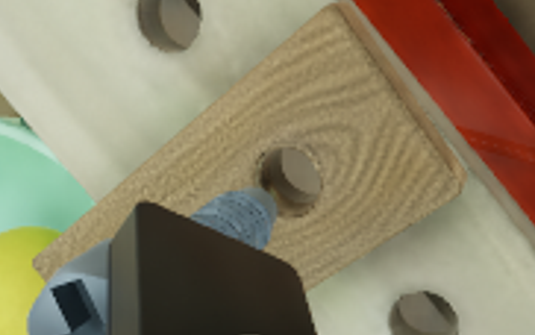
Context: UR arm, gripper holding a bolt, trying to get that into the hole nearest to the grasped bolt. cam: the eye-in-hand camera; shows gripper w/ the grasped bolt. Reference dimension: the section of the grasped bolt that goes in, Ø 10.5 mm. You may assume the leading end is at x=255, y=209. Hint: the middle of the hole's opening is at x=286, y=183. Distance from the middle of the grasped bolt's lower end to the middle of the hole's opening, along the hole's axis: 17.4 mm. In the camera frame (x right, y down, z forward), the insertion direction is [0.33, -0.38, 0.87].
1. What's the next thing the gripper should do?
It's lined up and straight, so push it straight in.
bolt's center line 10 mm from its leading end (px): x=234, y=227
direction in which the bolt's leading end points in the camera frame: [0.32, -0.38, 0.87]
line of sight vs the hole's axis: 23°
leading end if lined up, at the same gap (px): x=254, y=209
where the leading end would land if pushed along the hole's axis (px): x=286, y=183
